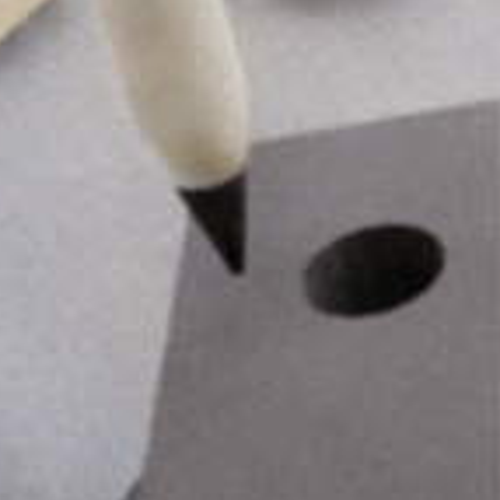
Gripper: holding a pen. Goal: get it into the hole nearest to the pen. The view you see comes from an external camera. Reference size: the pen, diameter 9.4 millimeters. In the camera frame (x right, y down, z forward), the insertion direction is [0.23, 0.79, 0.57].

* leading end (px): [239, 277]
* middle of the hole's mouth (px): [372, 269]
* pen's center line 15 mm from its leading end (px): [197, 133]
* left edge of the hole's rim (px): [300, 293]
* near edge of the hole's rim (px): [387, 312]
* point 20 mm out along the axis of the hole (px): [313, 75]
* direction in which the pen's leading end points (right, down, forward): [0.19, 0.77, 0.61]
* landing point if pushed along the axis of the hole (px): [251, 312]
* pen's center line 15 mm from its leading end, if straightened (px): [189, 131]
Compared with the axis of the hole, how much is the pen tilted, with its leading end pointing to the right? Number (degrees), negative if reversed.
-2
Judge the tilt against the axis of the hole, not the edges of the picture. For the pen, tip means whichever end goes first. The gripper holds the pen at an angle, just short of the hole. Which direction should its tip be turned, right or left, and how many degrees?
Right, 2 degrees
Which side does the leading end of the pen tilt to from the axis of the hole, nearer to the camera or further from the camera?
further
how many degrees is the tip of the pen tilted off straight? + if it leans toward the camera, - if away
-3°
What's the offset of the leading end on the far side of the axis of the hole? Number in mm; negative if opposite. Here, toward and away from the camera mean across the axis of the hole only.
-0.5
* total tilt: 3°
